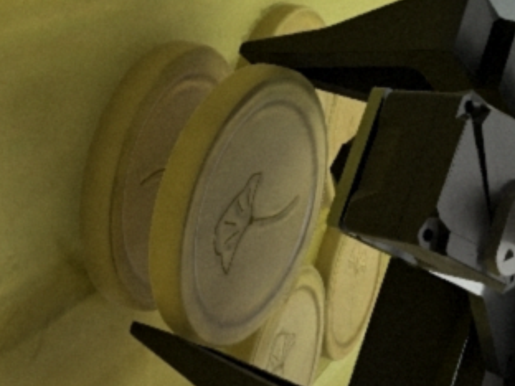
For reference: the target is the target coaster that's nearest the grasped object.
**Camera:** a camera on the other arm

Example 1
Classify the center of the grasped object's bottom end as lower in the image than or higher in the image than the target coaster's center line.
Lower
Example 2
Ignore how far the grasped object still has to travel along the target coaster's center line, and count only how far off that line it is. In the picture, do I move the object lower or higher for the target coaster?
Move it higher in the picture.
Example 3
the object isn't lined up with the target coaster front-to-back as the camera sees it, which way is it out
forward, toward the camera
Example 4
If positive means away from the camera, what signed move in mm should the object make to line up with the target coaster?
+5.7 mm
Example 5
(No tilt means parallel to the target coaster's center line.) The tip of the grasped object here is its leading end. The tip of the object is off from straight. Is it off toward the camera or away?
away
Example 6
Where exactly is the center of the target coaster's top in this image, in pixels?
(183, 177)
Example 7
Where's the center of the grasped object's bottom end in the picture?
(234, 200)
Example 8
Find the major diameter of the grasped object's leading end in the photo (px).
287 px
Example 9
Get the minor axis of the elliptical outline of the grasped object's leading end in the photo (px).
138 px
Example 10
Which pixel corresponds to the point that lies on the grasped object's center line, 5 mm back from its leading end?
(249, 205)
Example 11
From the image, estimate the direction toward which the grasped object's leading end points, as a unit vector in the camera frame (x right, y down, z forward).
[-0.89, -0.19, 0.42]
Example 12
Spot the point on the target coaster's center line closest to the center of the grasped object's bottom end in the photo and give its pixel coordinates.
(244, 190)
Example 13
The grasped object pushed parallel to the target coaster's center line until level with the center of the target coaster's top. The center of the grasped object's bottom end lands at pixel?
(172, 186)
